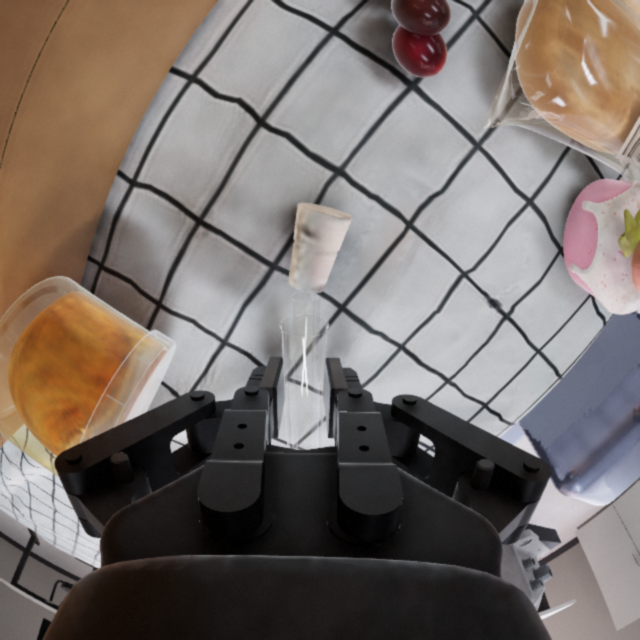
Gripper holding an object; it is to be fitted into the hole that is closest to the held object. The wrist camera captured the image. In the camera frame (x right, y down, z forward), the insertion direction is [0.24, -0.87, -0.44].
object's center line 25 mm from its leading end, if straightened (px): (291,347)
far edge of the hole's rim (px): (307,280)

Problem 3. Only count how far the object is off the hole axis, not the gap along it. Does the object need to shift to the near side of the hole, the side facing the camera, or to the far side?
far

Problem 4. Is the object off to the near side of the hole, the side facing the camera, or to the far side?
near
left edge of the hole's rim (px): (290,281)
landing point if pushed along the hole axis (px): (306,288)
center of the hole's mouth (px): (305,285)
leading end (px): (304,296)

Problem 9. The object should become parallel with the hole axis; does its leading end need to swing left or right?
right

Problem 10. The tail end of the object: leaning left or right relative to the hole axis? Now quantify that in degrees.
13 degrees right

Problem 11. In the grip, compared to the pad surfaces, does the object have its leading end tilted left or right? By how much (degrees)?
1 degree left
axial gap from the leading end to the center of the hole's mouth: 3.7 mm
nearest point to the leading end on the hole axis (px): (303,293)

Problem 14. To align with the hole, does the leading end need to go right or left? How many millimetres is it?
0.5 mm left

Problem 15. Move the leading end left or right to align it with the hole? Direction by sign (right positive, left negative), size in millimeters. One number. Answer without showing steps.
-0.5
